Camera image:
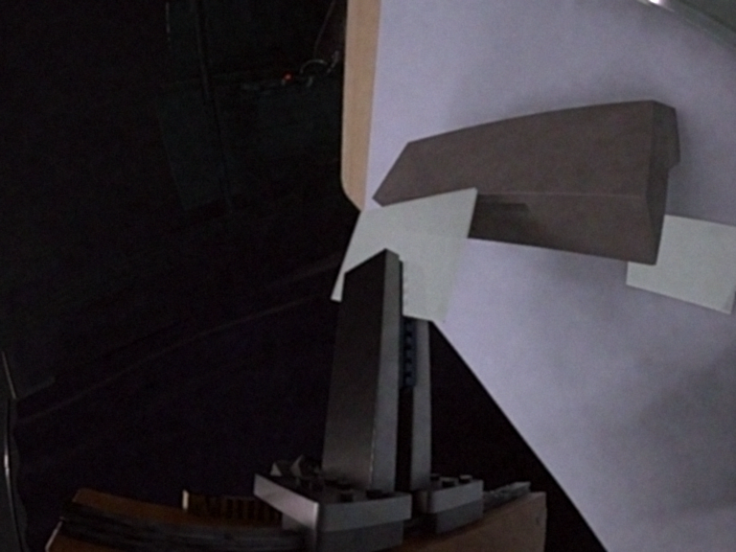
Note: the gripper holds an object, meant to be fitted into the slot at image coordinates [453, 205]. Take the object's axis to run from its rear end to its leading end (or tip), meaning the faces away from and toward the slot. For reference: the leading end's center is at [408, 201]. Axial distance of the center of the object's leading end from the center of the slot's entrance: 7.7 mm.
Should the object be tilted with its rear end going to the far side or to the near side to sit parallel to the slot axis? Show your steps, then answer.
If it were straight, the object would be seen about 68° from end-on
It's seen about 66° from end-on
Its rear end leans 68 - 66 = 2° to the near side, so its leading end points to the far side
Answer: Far side
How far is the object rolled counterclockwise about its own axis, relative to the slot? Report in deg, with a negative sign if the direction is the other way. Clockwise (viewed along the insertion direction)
-1
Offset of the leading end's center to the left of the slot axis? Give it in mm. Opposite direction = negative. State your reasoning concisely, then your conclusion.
Leading end at [408, 201], slot at [453, 205]
Gap along the axis ≈ 7.7 mm
Pushed straight in, it lands at [418, 185]
Its miss has a component of 41.1 px left
Scale that way ≈ 2.71 px/mm
Offset = 41.1 / 2.71 = 15.2 mm
Answer: +15.2
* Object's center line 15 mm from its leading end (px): [397, 239]
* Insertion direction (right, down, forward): [0.51, -0.85, 0.12]
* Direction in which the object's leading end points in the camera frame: [0.29, -0.94, 0.16]
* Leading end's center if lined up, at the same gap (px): [444, 222]
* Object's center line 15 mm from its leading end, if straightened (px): [388, 235]
